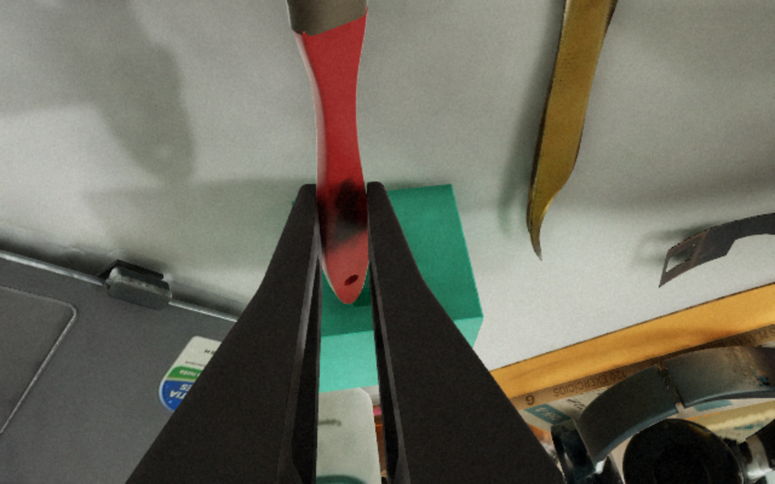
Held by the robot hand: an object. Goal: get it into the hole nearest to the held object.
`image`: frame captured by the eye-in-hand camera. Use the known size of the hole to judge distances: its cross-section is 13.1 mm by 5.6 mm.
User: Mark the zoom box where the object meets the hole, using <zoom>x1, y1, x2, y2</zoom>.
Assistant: <zoom>280, 190, 430, 340</zoom>
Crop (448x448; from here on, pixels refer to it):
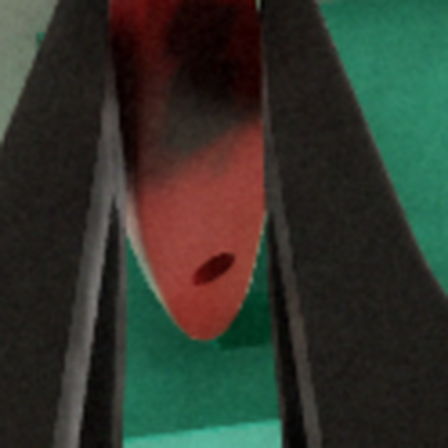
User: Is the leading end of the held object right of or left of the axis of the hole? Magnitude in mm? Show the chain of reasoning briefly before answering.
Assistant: Leading end at (204, 319), hole at (277, 316)
Gap along the axis ≈ 2.1 mm
Pushed straight in, it lands at (205, 329)
Its miss has a component of 73.2 px left
Scale that way ≈ 10.42 px/mm
Offset = 73.2 / 10.42 = 7.0 mm
=> Left, 7.0 mm
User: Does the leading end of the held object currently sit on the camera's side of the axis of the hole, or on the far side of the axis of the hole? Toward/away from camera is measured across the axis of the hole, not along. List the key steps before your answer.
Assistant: Leading end at (204, 319), hole at (277, 316)
Gap along the axis ≈ 2.1 mm
Pushed straight in, it lands at (205, 329)
Its miss has a component of 8.0 px towards the camera
Scale that way ≈ 9.44 px/mm
Offset = 8.0 / 9.44 = 0.8 mm
=> Camera's side
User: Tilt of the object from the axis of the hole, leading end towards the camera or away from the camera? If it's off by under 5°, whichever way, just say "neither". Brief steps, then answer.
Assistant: If it were straight, the object would be seen about 26° from end-on
It's seen about 26° from end-on
Its back end leans 26 - 26 = 0°
=> neither
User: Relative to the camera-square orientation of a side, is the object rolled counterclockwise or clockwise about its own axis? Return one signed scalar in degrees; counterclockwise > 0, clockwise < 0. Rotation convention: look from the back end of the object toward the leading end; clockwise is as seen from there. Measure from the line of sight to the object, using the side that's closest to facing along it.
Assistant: 26
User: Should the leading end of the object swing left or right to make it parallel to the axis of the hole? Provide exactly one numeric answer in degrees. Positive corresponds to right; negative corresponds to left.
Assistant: 1
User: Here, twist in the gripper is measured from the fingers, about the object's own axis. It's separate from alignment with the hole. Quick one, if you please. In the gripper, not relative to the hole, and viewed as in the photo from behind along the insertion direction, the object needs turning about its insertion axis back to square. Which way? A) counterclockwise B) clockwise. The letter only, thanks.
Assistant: B
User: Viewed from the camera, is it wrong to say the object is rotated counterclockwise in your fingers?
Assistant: No
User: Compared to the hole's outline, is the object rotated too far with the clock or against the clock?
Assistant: against
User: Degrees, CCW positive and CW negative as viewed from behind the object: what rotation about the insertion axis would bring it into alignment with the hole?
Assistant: -24°
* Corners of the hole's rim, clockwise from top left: (206, 298), (340, 282), (349, 334), (213, 351)
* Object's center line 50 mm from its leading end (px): (182, 13)
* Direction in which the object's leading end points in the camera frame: [-0.02, 0.51, 0.86]
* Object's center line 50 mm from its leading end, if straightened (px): (174, 16)
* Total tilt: 1°
